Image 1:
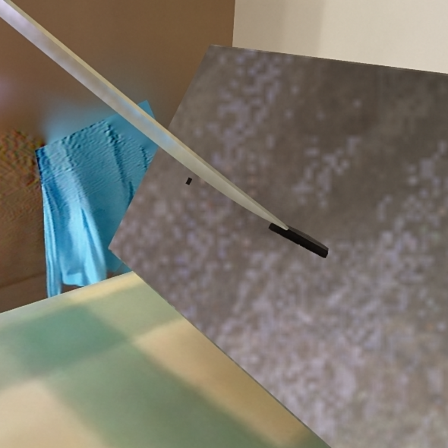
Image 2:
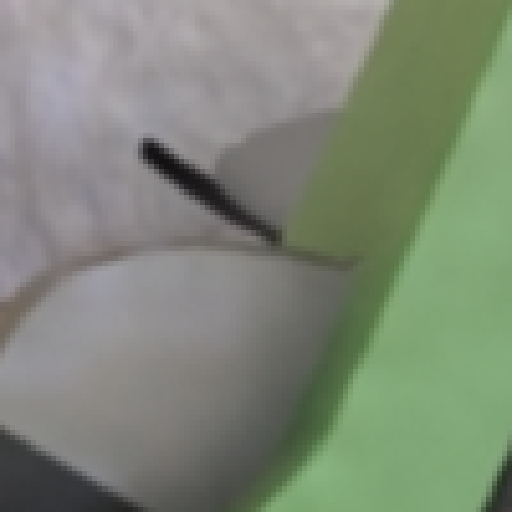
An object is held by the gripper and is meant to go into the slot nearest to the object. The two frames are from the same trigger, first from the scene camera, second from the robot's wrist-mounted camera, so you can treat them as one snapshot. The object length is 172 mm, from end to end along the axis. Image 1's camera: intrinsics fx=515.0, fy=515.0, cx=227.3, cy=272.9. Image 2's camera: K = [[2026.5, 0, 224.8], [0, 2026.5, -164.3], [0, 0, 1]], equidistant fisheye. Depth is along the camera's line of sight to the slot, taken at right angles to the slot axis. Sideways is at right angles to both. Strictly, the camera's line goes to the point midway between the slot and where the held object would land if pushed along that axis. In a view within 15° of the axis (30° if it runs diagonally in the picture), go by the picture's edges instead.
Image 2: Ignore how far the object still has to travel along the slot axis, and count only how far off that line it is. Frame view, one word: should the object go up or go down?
up
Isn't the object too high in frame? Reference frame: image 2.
No
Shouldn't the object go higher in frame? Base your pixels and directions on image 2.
Yes
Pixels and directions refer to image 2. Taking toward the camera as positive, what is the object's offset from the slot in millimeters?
-1.9 mm
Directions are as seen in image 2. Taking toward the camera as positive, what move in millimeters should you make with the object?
1.9 mm
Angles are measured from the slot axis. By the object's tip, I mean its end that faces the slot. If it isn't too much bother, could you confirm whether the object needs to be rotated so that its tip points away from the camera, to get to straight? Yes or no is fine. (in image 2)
No
